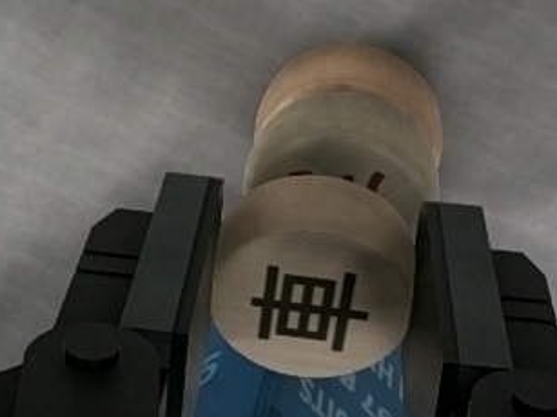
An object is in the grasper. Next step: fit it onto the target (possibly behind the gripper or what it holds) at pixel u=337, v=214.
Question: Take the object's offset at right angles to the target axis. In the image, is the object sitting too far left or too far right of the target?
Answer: Left

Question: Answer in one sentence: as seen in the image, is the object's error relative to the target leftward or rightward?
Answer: Its error is leftward.

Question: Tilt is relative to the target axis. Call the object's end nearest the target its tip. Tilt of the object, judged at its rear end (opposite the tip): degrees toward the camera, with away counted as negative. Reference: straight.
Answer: -1.9°

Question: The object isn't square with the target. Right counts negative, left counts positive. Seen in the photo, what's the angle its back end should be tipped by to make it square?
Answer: 2.5°
